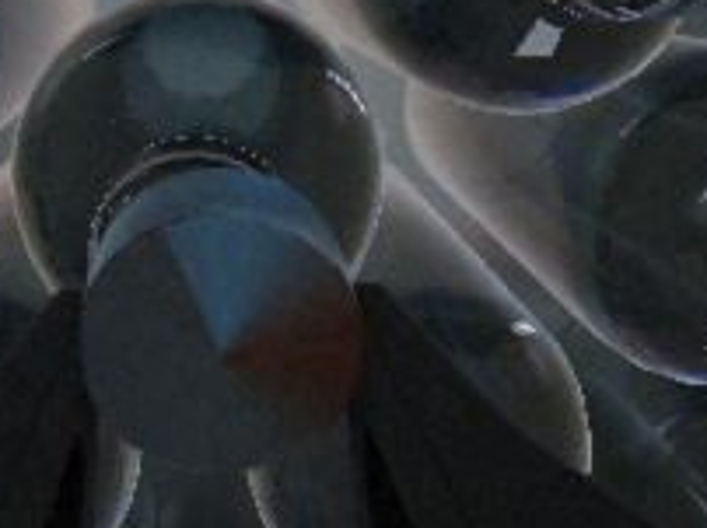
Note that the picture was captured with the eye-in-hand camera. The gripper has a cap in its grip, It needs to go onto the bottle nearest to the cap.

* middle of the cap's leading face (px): (219,289)
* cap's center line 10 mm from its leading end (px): (219,324)
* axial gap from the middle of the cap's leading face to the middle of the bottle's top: 4 mm

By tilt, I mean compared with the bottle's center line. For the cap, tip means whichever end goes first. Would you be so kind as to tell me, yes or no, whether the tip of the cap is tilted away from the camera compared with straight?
No

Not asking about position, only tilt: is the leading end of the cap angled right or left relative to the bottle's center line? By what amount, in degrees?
0 degrees

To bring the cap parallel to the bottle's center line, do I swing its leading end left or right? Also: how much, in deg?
0 degrees
